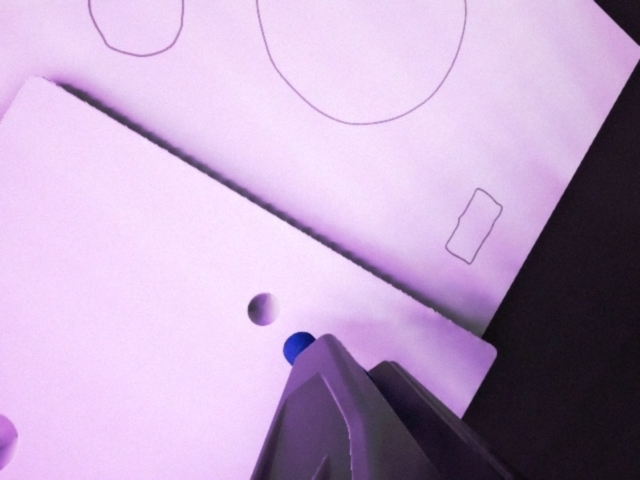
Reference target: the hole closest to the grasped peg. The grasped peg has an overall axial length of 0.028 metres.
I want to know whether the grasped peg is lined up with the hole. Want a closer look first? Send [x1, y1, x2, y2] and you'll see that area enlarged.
[230, 260, 340, 370]
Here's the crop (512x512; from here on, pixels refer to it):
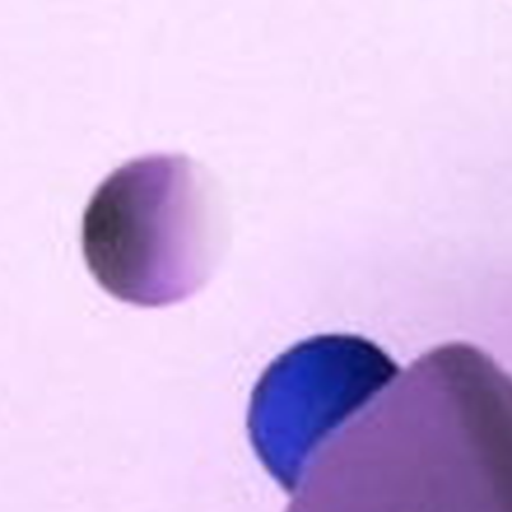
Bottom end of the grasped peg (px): (322, 407)
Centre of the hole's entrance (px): (161, 230)
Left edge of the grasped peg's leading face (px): (243, 417)
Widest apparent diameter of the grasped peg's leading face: 166 px
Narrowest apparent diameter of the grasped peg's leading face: 146 px
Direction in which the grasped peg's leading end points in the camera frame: [-0.34, -0.17, 0.93]
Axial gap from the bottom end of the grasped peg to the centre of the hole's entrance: 26.3 mm
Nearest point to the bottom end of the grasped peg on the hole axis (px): (303, 376)
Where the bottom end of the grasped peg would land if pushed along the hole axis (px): (177, 257)
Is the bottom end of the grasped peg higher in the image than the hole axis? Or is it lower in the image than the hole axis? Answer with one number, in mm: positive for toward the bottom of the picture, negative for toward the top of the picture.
1.7
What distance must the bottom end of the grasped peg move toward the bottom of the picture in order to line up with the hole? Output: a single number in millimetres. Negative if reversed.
-1.7
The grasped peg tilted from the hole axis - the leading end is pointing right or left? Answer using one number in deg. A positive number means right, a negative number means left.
0
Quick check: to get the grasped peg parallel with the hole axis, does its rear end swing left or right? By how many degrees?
0 degrees
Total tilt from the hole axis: 0 degrees
